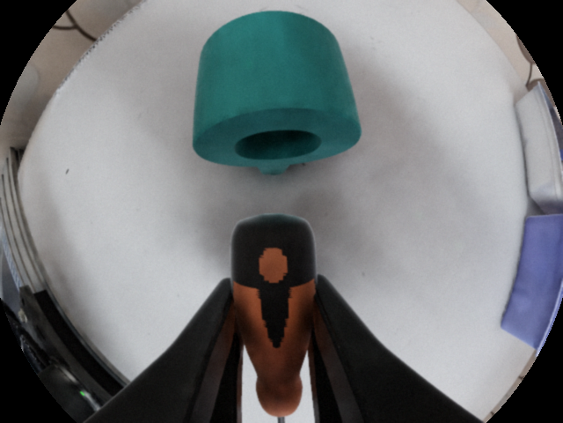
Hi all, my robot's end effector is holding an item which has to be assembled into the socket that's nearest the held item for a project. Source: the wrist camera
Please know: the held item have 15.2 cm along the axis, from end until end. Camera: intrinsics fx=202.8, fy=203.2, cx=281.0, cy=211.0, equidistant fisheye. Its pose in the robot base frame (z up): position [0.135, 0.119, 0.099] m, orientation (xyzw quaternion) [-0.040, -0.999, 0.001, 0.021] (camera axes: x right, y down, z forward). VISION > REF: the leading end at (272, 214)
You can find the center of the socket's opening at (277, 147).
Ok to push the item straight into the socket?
Not yet. Tilt the item's rear end 3° right and 4° toward the camera, pivoting on its leading end. Shift the item 3.0 mm right and 2.8 mm away from the camera. Then slide it straight in.
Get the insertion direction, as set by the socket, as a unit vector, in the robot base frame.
[0.00, -1.00, 0.00]
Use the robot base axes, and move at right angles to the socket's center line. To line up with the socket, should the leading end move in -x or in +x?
-x
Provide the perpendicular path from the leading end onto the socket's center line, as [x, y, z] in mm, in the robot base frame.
[-3.1, 0.0, -2.7]
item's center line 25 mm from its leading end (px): (274, 300)
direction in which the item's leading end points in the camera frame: [-0.02, -1.00, -0.07]
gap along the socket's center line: 18.5 mm
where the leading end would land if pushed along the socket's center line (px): (266, 145)
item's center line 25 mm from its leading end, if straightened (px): (280, 303)
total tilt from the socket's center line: 6°
